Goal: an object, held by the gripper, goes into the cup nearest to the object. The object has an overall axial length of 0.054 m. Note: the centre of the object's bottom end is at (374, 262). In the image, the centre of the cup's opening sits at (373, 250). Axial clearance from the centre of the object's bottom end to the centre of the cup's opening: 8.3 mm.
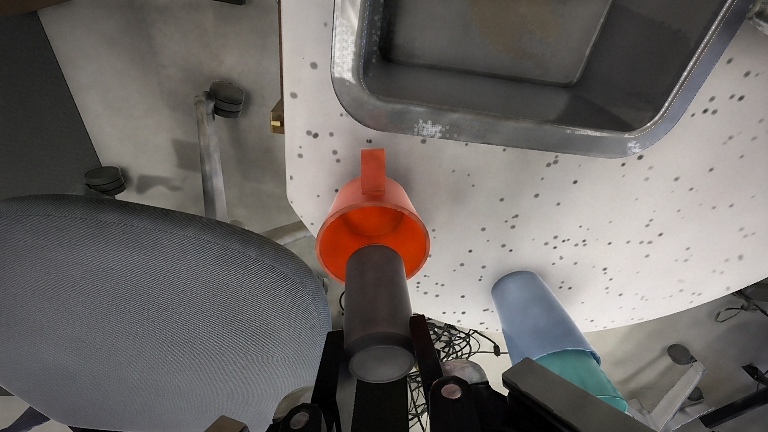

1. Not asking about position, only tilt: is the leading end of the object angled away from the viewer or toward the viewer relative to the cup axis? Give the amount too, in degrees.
Away, 1 deg
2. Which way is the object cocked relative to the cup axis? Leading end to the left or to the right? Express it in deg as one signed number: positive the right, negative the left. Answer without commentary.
-1
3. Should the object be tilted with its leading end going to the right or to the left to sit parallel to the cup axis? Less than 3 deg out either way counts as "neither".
neither
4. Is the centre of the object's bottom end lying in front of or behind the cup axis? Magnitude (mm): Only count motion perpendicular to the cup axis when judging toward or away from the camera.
Behind, 0.1 mm
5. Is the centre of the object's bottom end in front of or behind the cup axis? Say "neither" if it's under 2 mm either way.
neither
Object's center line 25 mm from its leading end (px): (377, 301)
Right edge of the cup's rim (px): (426, 248)
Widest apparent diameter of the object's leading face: 51 px
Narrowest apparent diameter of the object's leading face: 38 px
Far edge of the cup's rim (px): (374, 287)
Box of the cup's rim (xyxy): [319, 206, 425, 287]
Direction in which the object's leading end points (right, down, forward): [-0.07, -0.56, 0.83]
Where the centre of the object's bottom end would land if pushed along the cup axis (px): (373, 250)
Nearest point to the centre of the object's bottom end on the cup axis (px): (373, 261)
